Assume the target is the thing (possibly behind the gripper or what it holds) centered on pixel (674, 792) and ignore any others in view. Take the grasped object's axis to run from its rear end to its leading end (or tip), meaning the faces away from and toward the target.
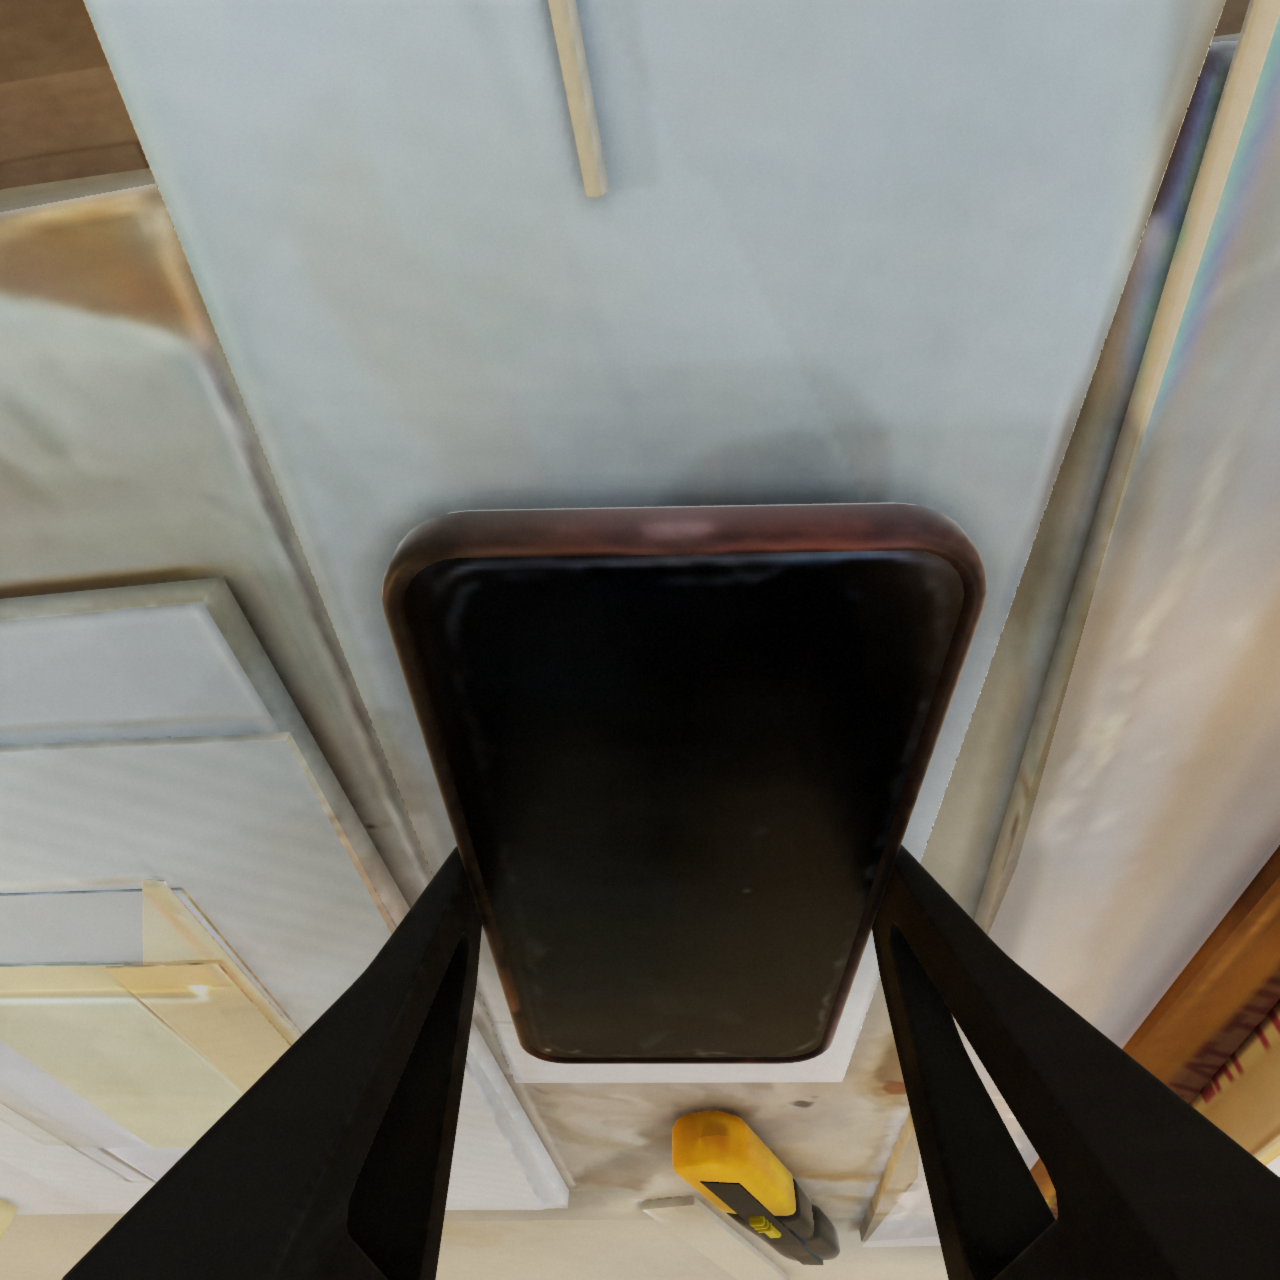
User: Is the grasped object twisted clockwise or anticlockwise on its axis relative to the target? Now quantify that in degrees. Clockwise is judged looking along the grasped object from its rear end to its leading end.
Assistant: 2° clockwise
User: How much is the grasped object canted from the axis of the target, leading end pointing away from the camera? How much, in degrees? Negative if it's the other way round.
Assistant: -1
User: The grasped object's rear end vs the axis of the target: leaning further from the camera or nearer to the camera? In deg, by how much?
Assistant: 1° further
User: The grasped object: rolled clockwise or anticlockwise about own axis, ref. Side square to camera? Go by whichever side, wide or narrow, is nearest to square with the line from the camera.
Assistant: Clockwise
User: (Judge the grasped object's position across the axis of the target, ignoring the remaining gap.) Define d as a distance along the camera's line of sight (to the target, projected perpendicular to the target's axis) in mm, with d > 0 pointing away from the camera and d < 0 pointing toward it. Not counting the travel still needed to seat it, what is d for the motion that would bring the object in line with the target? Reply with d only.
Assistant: -5.8
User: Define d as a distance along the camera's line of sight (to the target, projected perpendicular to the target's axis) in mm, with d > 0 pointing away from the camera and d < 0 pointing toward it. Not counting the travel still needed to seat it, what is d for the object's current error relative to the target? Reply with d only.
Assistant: 5.8
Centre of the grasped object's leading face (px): [675, 855]
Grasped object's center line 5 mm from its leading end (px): [676, 878]
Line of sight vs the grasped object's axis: 56°
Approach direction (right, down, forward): [0.02, -0.63, 0.78]
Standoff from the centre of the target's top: 10.1 mm
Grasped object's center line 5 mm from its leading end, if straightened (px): [676, 878]
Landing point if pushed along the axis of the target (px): [675, 811]
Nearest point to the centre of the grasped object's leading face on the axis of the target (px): [675, 836]
